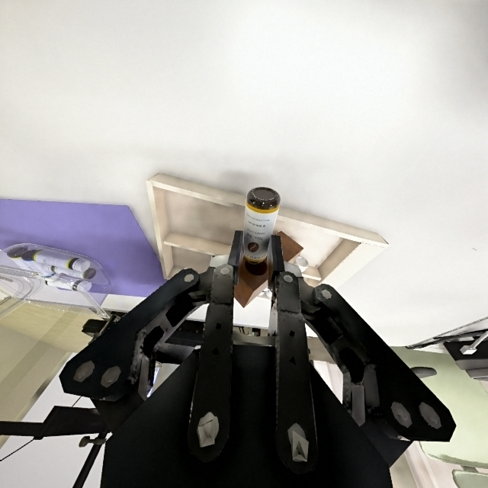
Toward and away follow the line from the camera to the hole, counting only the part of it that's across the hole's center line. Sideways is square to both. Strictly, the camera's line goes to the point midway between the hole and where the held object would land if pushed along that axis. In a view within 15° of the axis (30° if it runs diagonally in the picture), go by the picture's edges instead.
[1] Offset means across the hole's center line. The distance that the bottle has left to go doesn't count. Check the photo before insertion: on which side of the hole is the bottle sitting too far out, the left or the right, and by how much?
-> The left, 5.4 mm

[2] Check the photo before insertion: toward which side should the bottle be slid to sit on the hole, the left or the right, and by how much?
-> The right, 5.4 mm

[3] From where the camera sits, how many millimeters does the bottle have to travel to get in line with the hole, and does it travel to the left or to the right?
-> 5.4 mm, to the right

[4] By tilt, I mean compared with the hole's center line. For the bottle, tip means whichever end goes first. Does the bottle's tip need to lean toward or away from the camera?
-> It needs to lean toward the camera.

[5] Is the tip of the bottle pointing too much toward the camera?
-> No

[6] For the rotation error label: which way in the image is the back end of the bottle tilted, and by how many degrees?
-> Left, 9°

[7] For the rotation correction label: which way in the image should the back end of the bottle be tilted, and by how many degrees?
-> Right, 9°

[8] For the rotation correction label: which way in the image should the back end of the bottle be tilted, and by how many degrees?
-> Right, 9°
